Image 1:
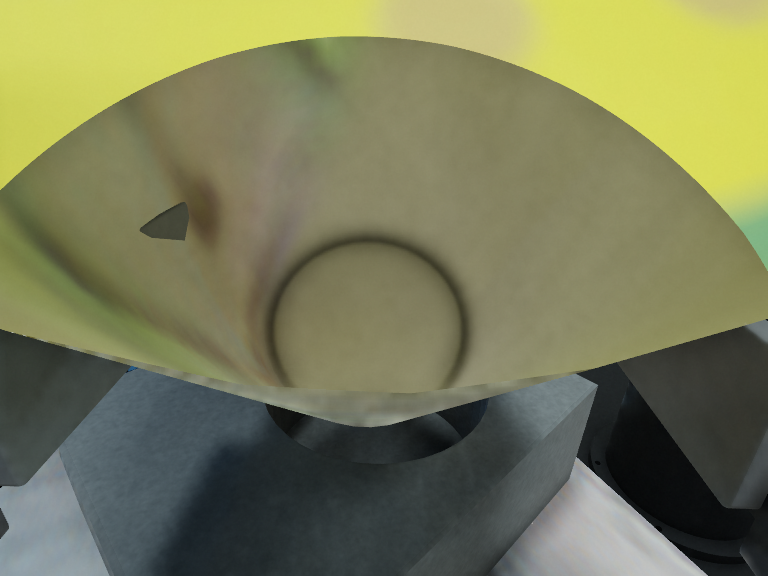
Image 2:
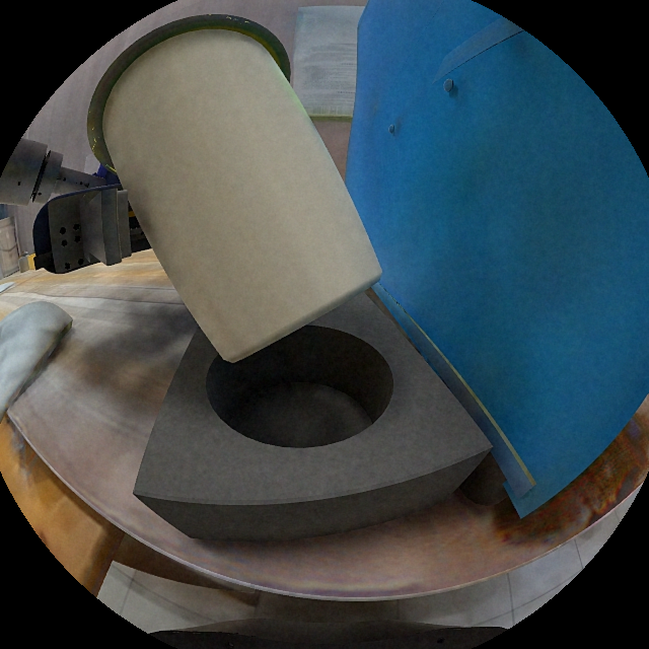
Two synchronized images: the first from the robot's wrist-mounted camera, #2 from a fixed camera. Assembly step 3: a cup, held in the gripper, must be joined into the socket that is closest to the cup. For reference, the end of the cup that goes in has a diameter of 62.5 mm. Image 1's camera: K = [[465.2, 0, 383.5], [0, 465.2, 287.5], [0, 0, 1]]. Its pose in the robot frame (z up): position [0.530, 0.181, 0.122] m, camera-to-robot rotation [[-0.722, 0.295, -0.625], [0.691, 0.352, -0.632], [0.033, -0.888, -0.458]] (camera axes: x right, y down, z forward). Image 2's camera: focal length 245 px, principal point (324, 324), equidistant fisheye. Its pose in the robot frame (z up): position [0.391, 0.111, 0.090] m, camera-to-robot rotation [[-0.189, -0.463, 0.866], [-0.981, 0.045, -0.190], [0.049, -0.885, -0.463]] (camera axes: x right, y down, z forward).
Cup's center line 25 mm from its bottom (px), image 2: (267, 250)
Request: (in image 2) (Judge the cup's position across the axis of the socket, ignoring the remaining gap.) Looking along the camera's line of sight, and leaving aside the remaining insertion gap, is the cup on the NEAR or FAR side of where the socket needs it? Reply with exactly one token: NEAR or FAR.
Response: FAR
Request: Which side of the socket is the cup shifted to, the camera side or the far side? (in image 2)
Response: The far side, 2.1 mm.
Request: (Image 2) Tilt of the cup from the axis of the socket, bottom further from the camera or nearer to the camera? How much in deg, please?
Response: 25° nearer
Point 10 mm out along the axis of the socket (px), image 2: (299, 343)
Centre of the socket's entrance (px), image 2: (299, 368)
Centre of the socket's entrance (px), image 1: (376, 375)
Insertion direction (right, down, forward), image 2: [-0.05, 0.89, 0.46]
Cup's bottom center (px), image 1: (367, 323)
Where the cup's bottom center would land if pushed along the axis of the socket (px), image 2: (305, 364)
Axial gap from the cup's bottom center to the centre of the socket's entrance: 17.2 mm
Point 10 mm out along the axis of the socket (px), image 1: (377, 346)
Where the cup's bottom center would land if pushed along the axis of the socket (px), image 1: (366, 374)
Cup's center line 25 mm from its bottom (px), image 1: (368, 283)
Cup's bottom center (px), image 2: (305, 320)
